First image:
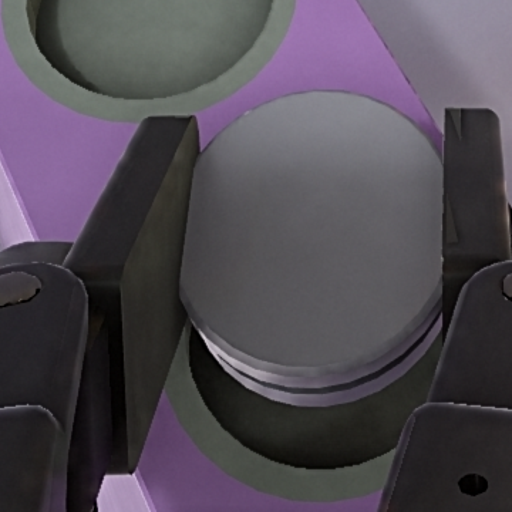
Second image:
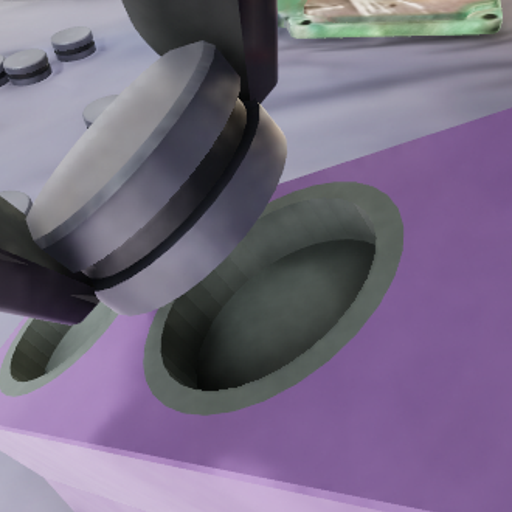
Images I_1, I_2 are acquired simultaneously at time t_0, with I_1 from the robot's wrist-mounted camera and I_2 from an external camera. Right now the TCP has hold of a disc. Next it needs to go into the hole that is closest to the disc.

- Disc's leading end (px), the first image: (325, 266)
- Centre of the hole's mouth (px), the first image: (328, 314)
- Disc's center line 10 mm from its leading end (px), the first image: (319, 238)
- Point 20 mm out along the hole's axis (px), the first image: (332, 262)
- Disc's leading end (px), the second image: (192, 220)
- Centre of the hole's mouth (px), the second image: (256, 285)
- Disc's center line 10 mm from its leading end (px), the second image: (141, 171)
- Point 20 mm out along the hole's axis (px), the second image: (174, 186)
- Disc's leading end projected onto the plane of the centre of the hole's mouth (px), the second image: (248, 285)
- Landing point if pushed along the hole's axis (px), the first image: (322, 302)
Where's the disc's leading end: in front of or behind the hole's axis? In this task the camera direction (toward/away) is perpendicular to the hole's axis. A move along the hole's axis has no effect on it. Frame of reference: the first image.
Behind
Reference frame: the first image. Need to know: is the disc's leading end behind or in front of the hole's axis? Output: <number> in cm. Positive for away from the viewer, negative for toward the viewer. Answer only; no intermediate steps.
0.16
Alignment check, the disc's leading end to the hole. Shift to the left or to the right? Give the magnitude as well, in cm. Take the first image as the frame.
0.08 cm right
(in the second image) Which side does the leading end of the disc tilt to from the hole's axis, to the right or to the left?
Right
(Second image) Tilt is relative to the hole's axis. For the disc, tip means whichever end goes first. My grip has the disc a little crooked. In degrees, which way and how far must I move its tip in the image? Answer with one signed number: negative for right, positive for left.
6°
